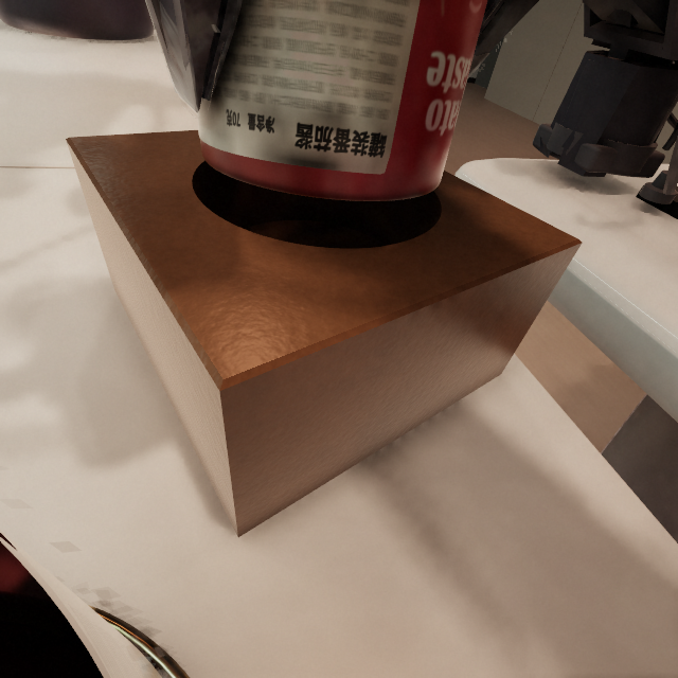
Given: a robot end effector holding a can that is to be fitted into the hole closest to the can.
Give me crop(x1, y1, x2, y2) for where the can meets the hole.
crop(130, 0, 530, 400)
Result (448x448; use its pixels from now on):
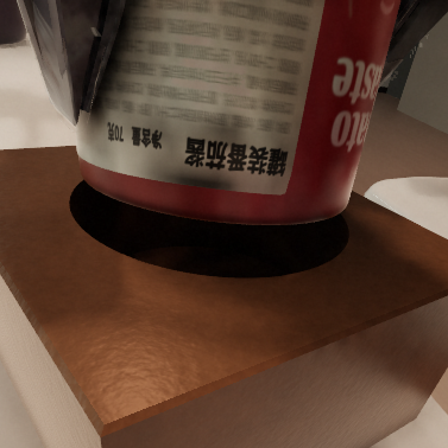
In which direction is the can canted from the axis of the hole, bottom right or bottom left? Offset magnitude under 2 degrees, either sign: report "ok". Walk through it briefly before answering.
Bottom at (217, 186)
20 mm back along its center line: (228, 65)
If it were straight, that would be at (229, 66)
The difference has a component of 1.3 px left
At about 5.82 px/mm, that's 1.3 / 5.82 = 0.2 mm
Its upper end leans asin(0.2 / 20) = 1° that way, so its bottom points right
So: ok
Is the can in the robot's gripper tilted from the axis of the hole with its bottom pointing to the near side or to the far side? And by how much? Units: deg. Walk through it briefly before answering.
If it were straight, the can would be seen about 71° from end-on
It's seen about 78° from end-on
Its upper end leans 78 - 71 = 7° to the far side, so its bottom points to the near side
So: Near side, 7 degrees
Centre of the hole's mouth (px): (214, 206)
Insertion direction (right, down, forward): [-0.13, 0.73, 0.68]
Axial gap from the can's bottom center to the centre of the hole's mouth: 4.0 mm
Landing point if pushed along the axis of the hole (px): (215, 206)
